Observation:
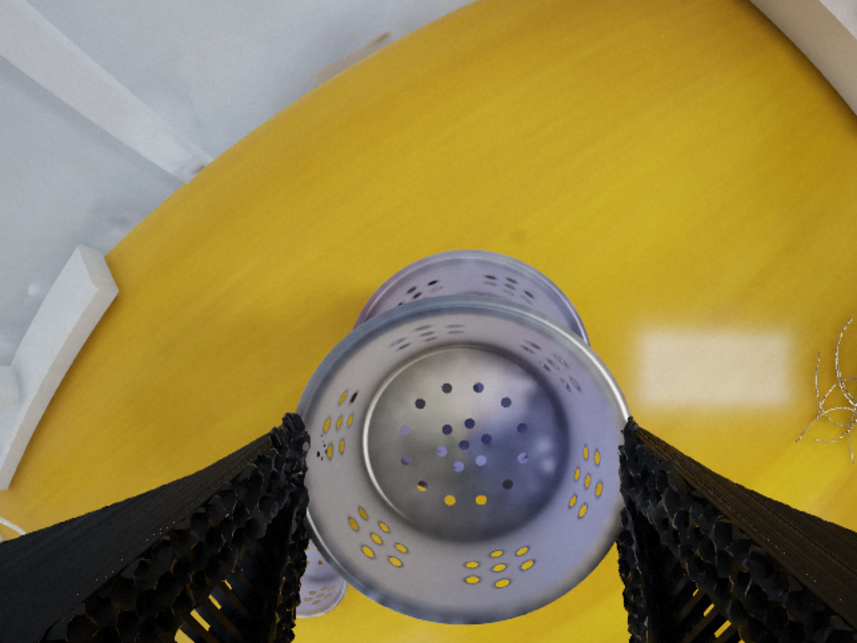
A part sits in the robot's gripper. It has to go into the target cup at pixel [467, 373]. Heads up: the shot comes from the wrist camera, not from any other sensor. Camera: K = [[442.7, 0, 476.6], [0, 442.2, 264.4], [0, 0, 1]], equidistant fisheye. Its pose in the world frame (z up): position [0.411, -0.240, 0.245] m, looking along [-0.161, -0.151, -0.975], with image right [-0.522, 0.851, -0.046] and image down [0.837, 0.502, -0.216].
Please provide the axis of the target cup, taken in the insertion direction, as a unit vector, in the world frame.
[0.00, 0.00, -1.00]
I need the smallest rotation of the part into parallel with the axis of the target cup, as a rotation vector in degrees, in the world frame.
[3, 3, 0]
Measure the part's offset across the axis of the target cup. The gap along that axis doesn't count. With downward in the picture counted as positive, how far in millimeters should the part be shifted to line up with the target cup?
-20 mm
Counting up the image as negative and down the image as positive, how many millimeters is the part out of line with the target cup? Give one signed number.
+20 mm
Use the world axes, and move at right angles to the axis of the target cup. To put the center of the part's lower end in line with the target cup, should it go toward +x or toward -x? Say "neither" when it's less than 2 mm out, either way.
-x
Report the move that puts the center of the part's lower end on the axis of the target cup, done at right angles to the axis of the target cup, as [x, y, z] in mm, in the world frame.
[-17.8, -10.1, 0.0]
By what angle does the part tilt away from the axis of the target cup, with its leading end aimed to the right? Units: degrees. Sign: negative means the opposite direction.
-4
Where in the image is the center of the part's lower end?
(464, 445)
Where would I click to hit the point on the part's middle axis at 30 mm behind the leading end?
(462, 467)
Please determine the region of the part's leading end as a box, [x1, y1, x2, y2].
[360, 341, 568, 540]
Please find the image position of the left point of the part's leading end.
(360, 441)
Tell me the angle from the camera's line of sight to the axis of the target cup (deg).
4°
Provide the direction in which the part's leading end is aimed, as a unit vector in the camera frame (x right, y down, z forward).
[-0.02, 0.24, 0.97]
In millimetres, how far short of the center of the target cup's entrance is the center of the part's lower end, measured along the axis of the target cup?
Hard to tell from nearly end-on: roughly 0 to 8 mm. A look from the side would settle it.
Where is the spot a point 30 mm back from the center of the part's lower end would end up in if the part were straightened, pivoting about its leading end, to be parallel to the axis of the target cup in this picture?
(453, 470)
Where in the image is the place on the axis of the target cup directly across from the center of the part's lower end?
(466, 373)
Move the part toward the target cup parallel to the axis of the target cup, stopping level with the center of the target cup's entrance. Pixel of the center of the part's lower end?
(465, 442)
